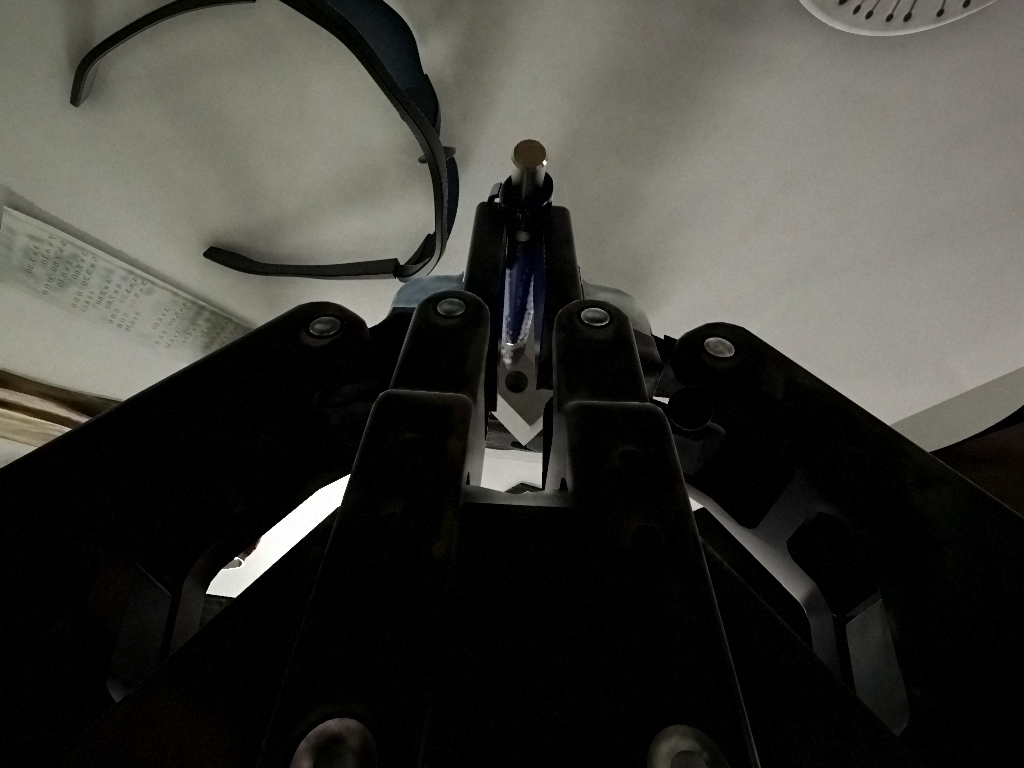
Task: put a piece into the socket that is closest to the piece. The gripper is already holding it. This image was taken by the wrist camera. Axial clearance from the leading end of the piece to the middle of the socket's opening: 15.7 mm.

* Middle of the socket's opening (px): [516, 381]
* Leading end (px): [510, 369]
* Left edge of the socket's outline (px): [505, 380]
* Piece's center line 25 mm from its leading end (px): [511, 353]
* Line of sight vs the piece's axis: 16°
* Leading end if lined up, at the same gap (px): [518, 370]
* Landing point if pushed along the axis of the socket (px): [508, 381]
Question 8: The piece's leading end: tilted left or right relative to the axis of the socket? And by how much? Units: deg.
Right, 1°
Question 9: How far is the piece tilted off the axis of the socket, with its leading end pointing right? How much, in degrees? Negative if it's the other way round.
1
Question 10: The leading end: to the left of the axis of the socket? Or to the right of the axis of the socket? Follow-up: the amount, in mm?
Left, 4 mm
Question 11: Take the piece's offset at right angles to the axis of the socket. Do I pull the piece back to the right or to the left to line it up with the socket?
right
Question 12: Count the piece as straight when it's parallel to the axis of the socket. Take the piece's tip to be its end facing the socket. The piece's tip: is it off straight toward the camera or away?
Away, by 5°.
